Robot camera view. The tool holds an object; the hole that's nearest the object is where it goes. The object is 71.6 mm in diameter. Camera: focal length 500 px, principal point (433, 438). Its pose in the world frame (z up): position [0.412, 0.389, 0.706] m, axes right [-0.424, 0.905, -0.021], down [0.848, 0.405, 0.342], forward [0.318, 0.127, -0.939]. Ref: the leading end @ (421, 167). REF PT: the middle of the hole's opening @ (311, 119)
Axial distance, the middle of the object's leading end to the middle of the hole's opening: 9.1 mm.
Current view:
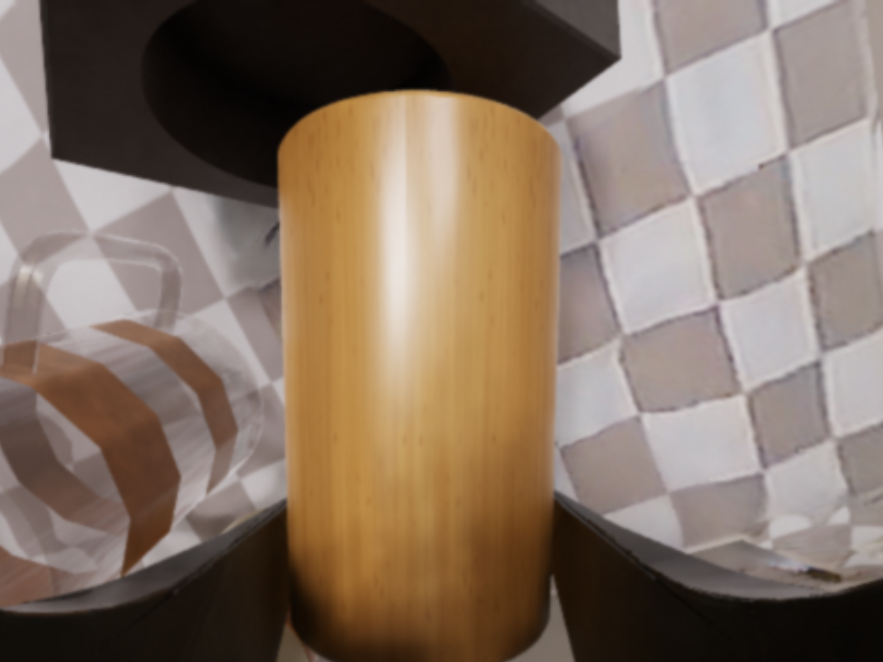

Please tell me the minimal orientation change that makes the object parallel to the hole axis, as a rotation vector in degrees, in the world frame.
[2, -5, 4]
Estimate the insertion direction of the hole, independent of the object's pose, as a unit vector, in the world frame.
[-0.82, -0.46, -0.34]
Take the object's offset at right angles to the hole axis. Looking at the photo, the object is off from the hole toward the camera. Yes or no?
No
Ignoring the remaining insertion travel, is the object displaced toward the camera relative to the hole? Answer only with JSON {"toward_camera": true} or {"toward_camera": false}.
{"toward_camera": false}
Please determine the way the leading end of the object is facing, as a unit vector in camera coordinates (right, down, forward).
[0.00, -1.00, -0.10]
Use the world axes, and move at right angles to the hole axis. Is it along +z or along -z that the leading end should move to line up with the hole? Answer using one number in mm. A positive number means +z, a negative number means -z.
8.2
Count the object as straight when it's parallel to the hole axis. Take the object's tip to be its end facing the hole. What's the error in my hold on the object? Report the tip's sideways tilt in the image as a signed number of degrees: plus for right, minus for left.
3°
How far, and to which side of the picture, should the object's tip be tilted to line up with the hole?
3° to the left
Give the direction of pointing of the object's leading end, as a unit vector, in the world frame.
[-0.88, -0.41, -0.25]
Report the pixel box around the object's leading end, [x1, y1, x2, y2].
[279, 86, 560, 214]
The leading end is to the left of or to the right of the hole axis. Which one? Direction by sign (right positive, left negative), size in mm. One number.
26.9
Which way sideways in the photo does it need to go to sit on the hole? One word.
left
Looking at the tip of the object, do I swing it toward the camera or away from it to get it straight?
Away
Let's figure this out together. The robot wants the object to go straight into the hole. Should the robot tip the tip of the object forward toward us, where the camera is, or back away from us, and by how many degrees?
Back away from us, 6 degrees.
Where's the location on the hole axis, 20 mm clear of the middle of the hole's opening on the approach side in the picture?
(316, 201)
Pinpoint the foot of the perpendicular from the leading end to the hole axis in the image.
(313, 156)
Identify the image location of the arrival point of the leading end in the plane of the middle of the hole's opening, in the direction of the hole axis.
(419, 132)
